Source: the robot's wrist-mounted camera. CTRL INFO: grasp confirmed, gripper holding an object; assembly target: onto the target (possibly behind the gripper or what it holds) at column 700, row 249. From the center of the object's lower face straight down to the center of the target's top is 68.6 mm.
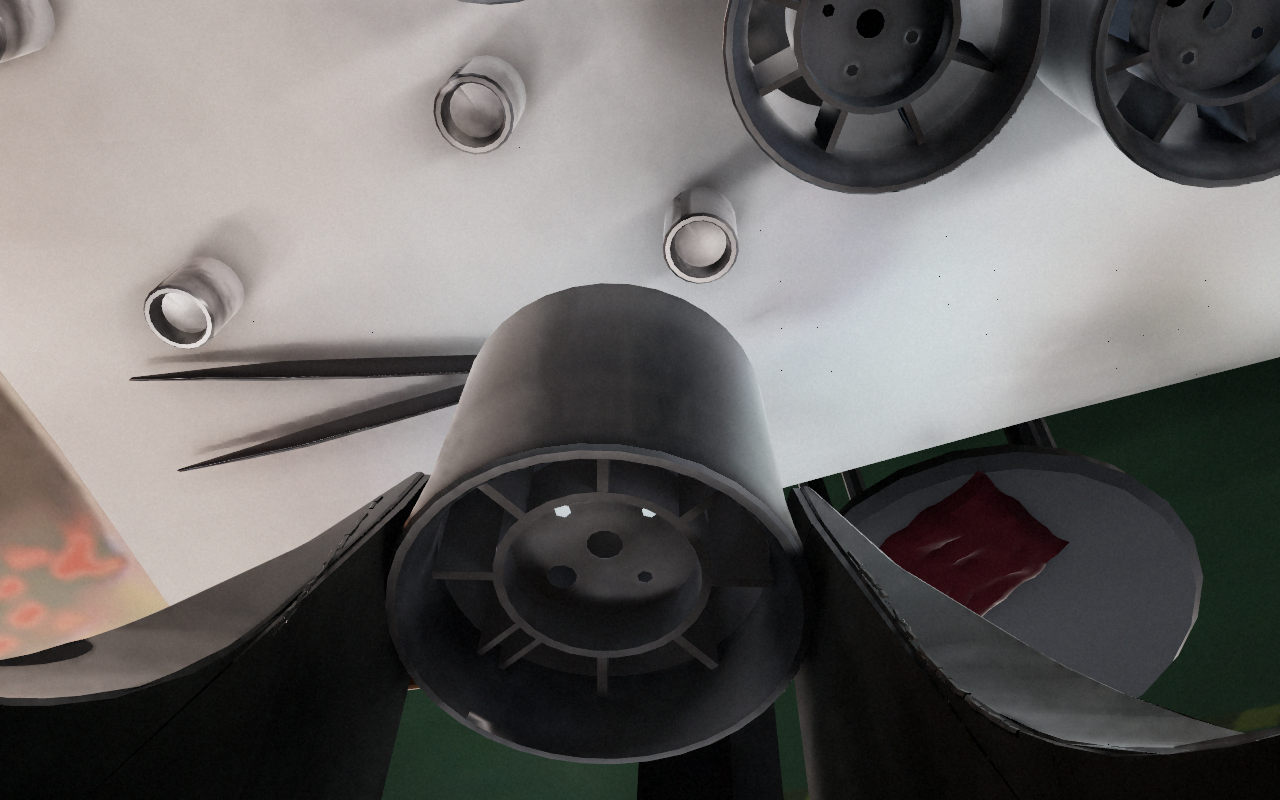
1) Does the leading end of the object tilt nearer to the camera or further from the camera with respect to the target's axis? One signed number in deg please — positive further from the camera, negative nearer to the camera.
-0.7
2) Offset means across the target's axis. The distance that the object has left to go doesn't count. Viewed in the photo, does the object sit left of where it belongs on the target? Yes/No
Yes
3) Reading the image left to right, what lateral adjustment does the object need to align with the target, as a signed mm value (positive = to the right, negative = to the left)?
+15.6 mm
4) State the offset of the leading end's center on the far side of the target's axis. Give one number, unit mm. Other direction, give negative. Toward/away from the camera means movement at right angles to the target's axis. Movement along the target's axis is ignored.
+4.8
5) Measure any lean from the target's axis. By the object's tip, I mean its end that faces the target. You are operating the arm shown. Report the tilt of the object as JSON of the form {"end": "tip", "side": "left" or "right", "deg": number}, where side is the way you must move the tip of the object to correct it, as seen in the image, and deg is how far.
{"end": "tip", "side": "right", "deg": 1.8}
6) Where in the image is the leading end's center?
[613, 418]
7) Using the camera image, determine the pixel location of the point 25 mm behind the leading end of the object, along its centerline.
[607, 506]
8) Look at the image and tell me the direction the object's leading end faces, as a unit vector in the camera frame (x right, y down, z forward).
[0.01, -0.52, 0.85]
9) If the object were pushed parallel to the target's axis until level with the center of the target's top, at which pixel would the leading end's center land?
[633, 265]
